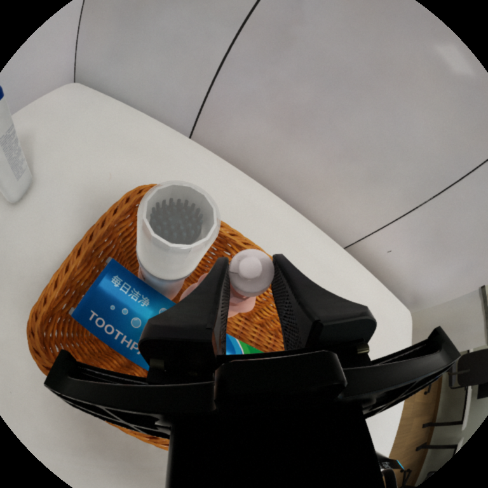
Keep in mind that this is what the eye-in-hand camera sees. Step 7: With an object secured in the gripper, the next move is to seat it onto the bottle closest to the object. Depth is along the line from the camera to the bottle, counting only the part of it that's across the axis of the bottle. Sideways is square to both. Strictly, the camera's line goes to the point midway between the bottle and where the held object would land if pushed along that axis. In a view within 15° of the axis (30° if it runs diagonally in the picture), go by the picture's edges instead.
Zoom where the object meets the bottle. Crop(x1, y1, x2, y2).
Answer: crop(210, 230, 310, 330)
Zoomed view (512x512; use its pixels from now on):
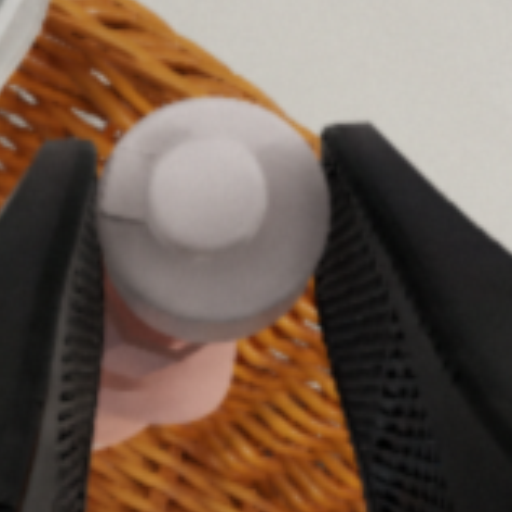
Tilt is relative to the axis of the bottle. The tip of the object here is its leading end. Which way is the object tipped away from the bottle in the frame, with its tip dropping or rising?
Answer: dropping
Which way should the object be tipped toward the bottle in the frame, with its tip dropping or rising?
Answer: rising
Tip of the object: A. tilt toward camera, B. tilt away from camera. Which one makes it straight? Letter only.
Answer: A
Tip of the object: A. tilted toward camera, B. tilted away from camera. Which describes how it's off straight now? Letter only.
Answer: B
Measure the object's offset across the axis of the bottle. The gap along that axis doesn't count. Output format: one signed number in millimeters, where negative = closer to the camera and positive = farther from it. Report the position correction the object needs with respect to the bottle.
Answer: -2
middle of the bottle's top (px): [167, 284]
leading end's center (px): [210, 240]
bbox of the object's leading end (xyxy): [103, 140, 315, 346]
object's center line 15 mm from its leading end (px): [213, 201]
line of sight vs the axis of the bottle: 29.5 degrees
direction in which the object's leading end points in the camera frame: [0.01, 0.42, 0.91]
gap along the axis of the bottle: 11 mm
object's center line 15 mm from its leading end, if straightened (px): [275, 201]
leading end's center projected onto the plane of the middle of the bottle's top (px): [168, 265]
